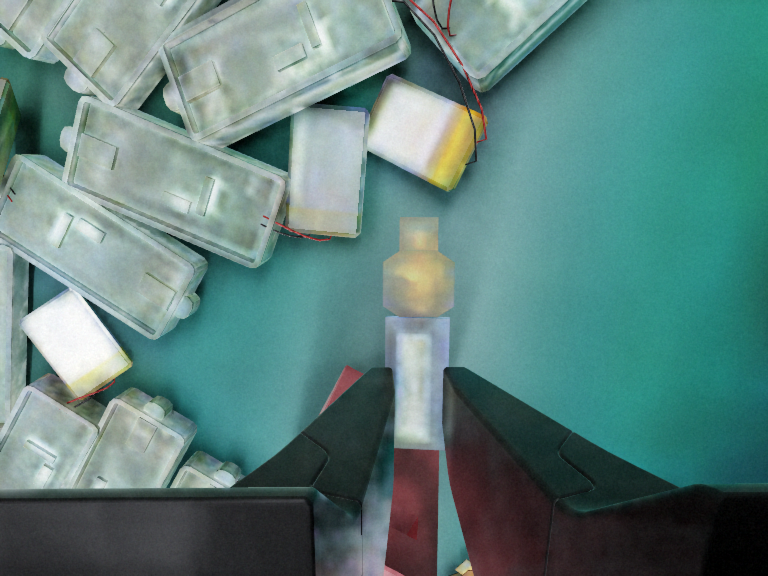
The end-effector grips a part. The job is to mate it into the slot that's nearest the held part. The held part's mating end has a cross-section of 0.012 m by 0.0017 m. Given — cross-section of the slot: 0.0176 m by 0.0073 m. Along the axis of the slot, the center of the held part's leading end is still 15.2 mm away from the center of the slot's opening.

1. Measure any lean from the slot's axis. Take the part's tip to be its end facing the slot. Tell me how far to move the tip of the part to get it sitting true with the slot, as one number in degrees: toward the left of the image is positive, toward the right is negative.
28°
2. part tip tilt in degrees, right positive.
28
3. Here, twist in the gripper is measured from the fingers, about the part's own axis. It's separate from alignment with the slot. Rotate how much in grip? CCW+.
+7°
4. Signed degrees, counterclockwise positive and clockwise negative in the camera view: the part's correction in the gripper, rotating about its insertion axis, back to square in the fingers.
7°
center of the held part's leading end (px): (415,447)
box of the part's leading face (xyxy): [384, 444, 446, 450]
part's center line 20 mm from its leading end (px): (416,346)
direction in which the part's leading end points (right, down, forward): [0.00, 0.99, 0.14]
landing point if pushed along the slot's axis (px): (379,508)
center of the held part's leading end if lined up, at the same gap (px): (414,447)
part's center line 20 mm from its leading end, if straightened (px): (467,362)
